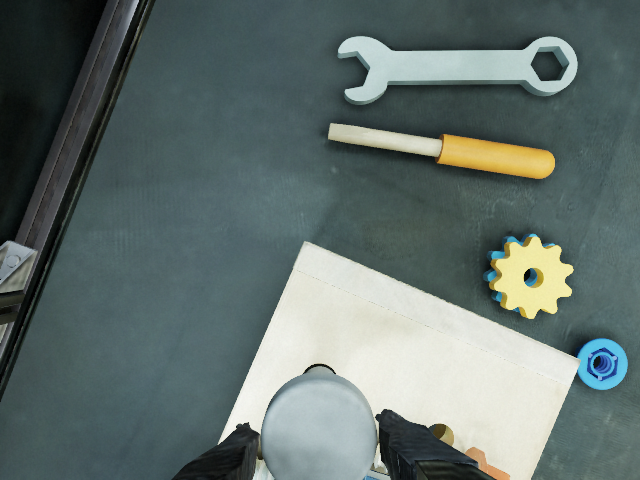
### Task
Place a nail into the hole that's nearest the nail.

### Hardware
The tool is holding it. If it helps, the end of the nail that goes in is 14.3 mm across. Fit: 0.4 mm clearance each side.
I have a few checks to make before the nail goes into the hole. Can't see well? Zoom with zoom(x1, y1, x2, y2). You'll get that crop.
zoom(220, 320, 360, 460)
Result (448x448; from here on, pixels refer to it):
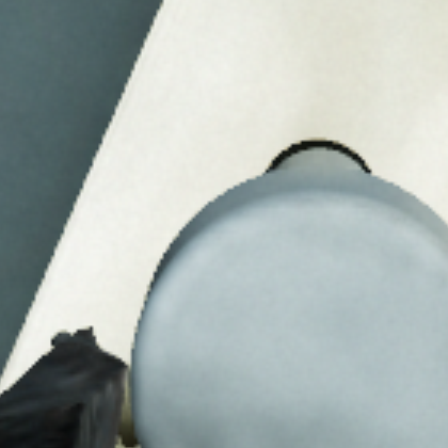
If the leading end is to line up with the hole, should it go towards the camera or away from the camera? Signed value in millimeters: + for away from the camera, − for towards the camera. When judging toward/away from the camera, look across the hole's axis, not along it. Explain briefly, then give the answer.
Leading end at (319, 204), hole at (318, 198)
Gap along the axis ≈ 7.7 mm
Pushed straight in, it lands at (318, 185)
Its miss has a component of 12.7 px towards the camera
Scale that way ≈ 7.75 px/mm
Offset = 12.7 / 7.75 = 1.6 mm
So: 1.6
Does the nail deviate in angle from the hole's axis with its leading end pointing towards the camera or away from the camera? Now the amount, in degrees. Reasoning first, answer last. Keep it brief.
If it were straight, the nail would be seen about 18° from end-on
It's seen about 16° from end-on
Its back end leans 18 - 16 = 2° towards the camera, so its leading end points away from the camera
So: Away, 2°
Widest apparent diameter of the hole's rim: 120 px
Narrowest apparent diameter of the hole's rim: 117 px
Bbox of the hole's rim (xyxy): [258, 139, 377, 258]
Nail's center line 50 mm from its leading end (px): (316, 365)
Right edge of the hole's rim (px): (377, 197)
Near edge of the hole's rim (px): (316, 138)
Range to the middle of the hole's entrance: 19.2 cm
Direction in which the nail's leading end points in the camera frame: [0.00, 0.04, 1.00]
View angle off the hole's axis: 17°
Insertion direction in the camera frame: [-0.01, 0.00, 1.00]
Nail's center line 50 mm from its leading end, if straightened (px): (322, 385)
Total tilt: 2°
